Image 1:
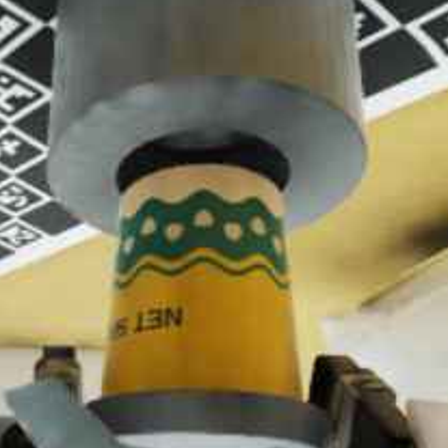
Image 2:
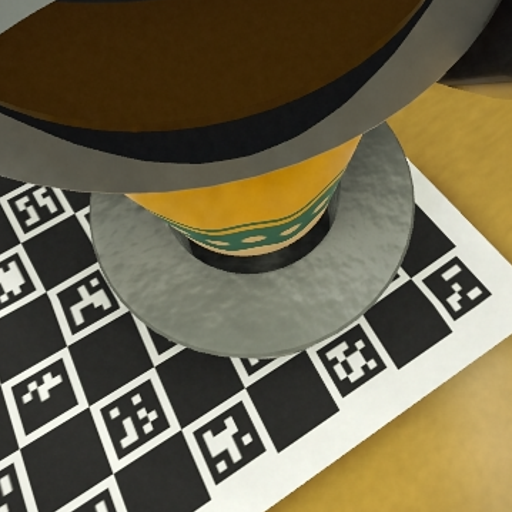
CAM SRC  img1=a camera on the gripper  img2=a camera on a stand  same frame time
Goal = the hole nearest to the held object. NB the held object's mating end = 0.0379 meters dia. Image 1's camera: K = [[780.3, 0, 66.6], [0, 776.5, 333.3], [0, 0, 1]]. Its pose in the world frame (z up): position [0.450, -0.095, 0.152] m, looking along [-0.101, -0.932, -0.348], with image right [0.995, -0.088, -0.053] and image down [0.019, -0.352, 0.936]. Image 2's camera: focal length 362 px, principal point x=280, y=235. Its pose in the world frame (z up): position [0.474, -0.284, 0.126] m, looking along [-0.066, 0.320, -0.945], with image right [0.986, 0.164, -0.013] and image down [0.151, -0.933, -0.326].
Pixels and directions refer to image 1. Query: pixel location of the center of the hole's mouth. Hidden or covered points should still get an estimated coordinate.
x=201, y=179
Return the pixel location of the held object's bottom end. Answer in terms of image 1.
x=199, y=202
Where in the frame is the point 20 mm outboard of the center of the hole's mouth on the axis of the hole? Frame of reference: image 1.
x=201, y=259
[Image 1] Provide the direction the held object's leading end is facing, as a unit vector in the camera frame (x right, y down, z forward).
[0.05, -0.96, 0.29]
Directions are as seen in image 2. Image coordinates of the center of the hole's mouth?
x=251, y=186
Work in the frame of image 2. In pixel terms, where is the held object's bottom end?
x=247, y=171
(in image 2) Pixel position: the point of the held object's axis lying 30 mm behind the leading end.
x=219, y=64
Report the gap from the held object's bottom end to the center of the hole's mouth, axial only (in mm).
6.0 mm
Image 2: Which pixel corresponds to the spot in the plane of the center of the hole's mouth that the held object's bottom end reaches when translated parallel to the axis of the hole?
x=249, y=184
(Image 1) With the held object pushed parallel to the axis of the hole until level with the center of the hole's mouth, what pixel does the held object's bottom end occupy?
x=199, y=179
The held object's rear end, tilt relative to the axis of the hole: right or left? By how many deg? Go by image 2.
Left, 1 degree
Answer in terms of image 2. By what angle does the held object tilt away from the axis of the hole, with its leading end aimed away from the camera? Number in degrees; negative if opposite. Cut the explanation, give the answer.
+3
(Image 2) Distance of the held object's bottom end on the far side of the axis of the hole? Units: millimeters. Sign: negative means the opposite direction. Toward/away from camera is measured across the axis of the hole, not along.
+0.5
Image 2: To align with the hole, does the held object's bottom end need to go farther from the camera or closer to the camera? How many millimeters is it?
Closer, 0.5 mm
